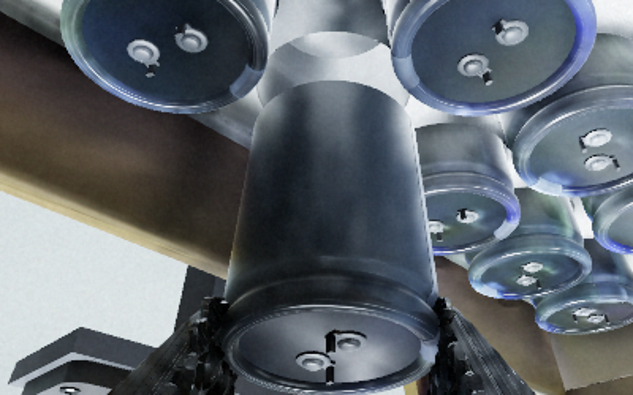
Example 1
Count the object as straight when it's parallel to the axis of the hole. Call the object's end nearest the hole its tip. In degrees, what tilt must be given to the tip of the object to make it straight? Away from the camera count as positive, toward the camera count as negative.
-4°
